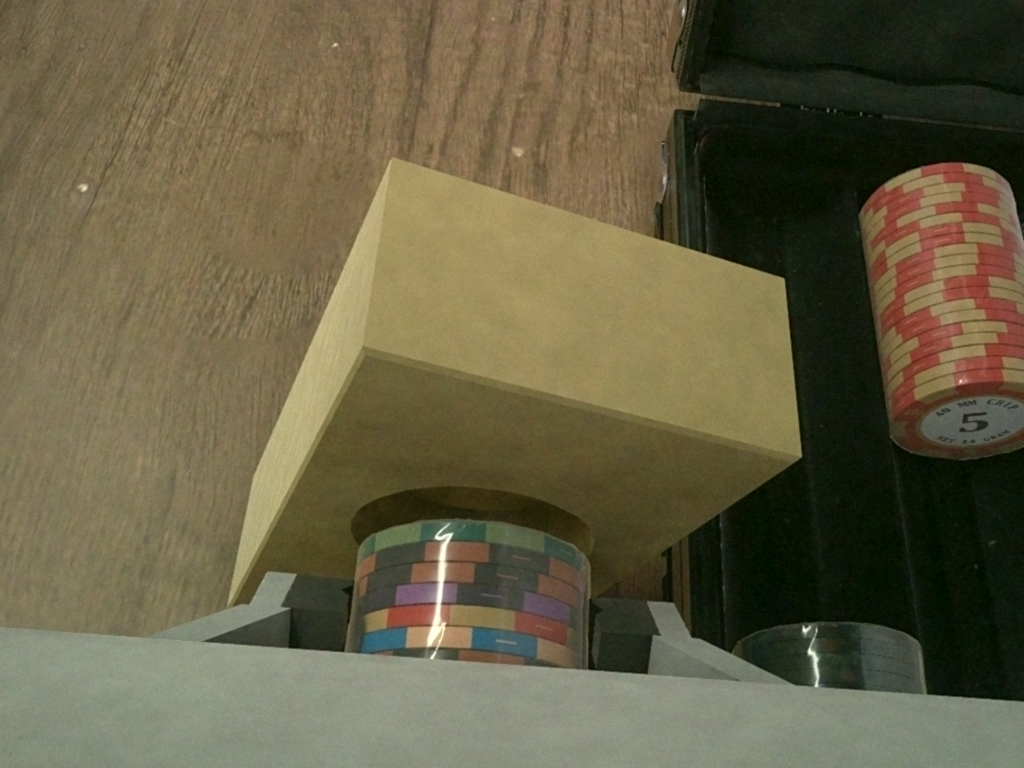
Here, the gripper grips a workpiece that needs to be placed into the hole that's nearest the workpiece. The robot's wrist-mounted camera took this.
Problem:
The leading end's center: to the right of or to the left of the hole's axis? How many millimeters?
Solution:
Right, 1 mm
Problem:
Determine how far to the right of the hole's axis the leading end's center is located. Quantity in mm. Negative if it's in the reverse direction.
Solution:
+1
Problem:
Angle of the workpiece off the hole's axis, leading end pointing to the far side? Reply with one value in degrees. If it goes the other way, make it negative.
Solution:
-2
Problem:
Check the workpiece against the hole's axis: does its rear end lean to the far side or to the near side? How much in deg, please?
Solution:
Far side, 2°
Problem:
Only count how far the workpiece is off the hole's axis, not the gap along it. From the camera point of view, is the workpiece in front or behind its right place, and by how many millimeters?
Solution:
Behind, 5 mm
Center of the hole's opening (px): (472, 539)
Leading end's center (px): (474, 558)
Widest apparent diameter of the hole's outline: 243 px
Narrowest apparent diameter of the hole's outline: 94 px
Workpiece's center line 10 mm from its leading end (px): (470, 614)
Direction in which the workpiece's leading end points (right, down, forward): [0.06, -0.88, 0.48]
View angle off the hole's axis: 68°
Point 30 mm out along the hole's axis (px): (458, 715)
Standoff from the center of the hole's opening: 2 mm
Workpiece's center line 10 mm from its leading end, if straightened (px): (470, 613)
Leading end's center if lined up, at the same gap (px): (472, 548)
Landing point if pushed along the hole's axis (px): (475, 549)
